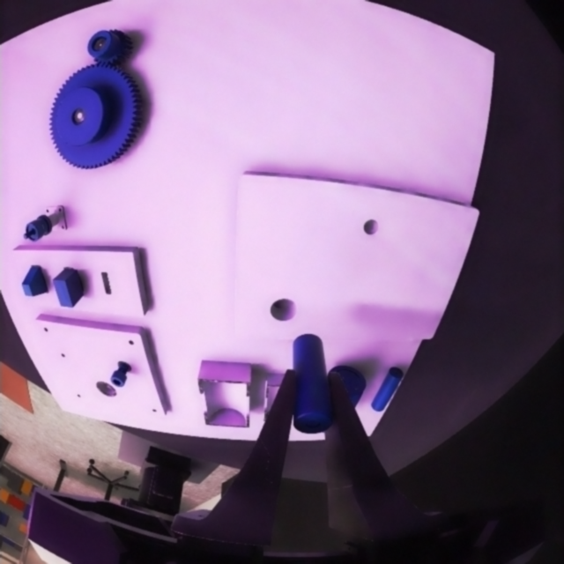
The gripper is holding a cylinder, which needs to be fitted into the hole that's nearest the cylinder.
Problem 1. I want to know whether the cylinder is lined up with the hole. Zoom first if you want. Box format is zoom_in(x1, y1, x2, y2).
zoom_in(210, 290, 400, 480)
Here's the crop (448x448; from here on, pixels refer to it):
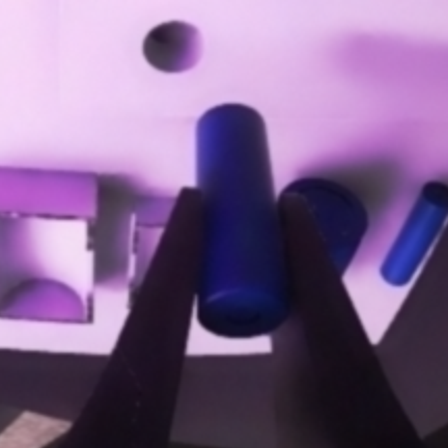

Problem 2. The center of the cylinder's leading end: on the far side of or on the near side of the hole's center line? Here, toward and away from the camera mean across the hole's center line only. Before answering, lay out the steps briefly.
Leading end at (230, 129), hole at (174, 47)
Gap along the axis ≈ 37.4 mm
Pushed straight in, it lands at (213, 34)
Its miss has a component of 8.1 px to the near side
Scale that way ≈ 3.08 px/mm
Offset = 8.1 / 3.08 = 2.6 mm
Answer: Near side

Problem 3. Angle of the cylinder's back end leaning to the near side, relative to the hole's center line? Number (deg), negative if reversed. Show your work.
Leading end at (230, 129)
30 mm back along its center line: (238, 232)
If it were straight, that would be at (249, 235)
The difference has a component of 4.2 px to the near side
At about 3.24 px/mm, that's 4.2 / 3.24 = 1.3 mm
Its back end leans asin(1.3 / 30) = 2° that way, so its leading end points to the far side
Answer: 2

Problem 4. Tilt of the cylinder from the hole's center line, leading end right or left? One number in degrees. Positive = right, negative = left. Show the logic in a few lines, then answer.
Leading end at (230, 129)
30 mm back along its center line: (238, 232)
If it were straight, that would be at (249, 235)
The difference has a component of 10.9 px left
At about 5.38 px/mm, that's 10.9 / 5.38 = 2.0 mm
Its back end leans asin(2.0 / 30) = 4° that way, so its leading end points right
Answer: 4
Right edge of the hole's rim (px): (206, 43)
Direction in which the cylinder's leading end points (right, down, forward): [0.02, -0.47, 0.88]
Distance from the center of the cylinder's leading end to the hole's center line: 11.0 mm
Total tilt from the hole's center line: 5 deg
